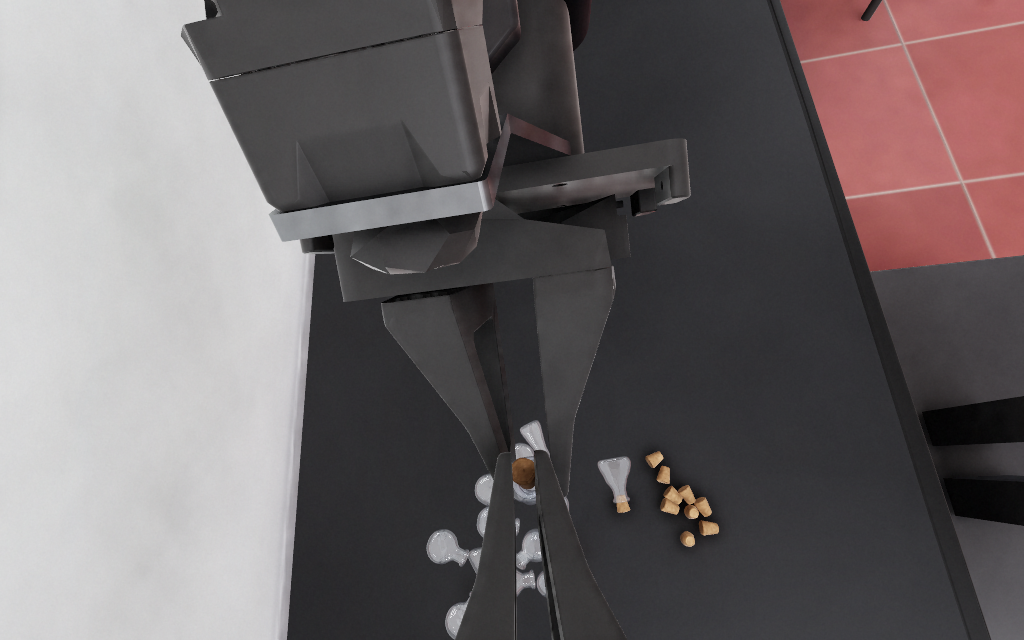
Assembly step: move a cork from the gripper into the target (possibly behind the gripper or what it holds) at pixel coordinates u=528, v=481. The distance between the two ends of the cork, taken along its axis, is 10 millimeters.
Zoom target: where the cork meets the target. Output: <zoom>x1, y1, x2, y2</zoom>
<zoom>480, 430, 580, 530</zoom>
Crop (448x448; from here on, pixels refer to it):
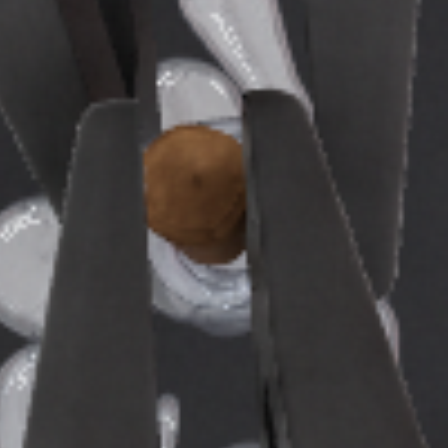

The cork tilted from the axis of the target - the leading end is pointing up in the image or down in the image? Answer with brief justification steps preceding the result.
Leading end at [216, 228]
10 mm back along its center line: [189, 182]
If it were straight, that would be at [194, 234]
The difference has a component of 52.5 px up in the image
At about 16.96 px/mm, that's 52.5 / 16.96 = 3.1 mm
Its back end leans asin(3.1 / 10) = 18° that way, so its leading end points down in the image
=> down

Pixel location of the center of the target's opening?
[216, 230]

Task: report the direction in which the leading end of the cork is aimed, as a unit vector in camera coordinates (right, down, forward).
[0.20, 0.57, 0.80]

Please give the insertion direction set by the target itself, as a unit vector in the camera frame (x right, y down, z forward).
[0.17, 0.29, 0.94]

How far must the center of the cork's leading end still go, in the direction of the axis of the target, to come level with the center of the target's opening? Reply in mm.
Unclear from nearly end-on: roughly 0 to 9 mm. A side view would help.

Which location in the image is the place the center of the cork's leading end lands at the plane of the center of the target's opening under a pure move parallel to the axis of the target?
[225, 226]

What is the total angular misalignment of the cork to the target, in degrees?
18 degrees
